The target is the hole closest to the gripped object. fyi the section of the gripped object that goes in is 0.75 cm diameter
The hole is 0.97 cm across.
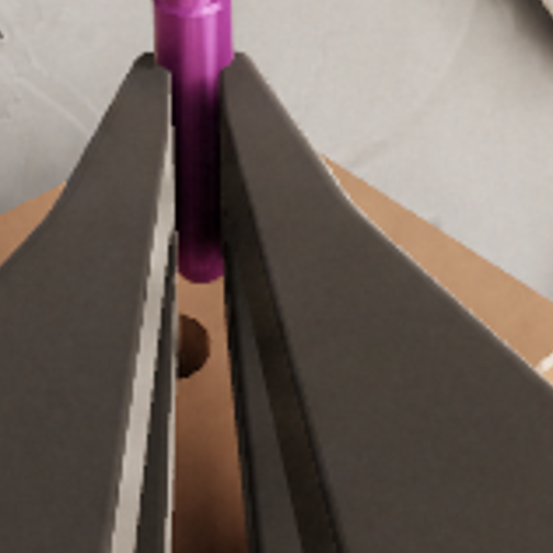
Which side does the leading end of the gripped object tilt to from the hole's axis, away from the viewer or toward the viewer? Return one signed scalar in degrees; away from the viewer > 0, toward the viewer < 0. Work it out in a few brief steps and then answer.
If it were straight, the gripped object would be seen about 50° from end-on
It's seen about 48° from end-on
Its tail end leans 50 - 48 = 2° toward the viewer, so its leading end points away from the viewer
=> +2

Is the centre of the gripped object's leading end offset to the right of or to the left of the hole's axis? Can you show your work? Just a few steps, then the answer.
Leading end at [201, 265], hole at [166, 345]
Gap along the axis ≈ 12.6 mm
Pushed straight in, it lands at [207, 363]
Its miss has a component of 40.0 px to the right
Scale that way ≈ 9.29 px/mm
Offset = 40.0 / 9.29 = 4.3 mm
=> right

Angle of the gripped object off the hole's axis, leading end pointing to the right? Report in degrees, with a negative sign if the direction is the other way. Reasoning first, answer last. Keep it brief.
Leading end at [201, 265]
30 mm back along its center line: [192, 9]
If it were straight, that would be at [185, 5]
The difference has a component of 6.5 px to the right
At about 10.54 px/mm, that's 6.5 / 10.54 = 0.6 mm
Its tail end leans asin(0.6 / 30) = 1° that way, so its leading end points to the left
=> -1

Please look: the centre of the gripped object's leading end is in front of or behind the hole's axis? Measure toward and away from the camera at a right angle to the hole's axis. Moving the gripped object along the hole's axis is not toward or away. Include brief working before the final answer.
Leading end at [201, 265], hole at [166, 345]
Gap along the axis ≈ 12.6 mm
Pushed straight in, it lands at [207, 363]
Its miss has a component of 20.3 px toward the viewer
Scale that way ≈ 7.24 px/mm
Offset = 20.3 / 7.24 = 2.8 mm
=> in front

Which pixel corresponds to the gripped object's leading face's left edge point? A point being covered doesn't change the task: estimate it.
[166, 267]

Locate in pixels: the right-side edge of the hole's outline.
[211, 342]

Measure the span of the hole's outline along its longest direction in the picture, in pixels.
91 px

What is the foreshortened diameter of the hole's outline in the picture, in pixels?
69 px

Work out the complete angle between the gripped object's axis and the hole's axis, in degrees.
2°
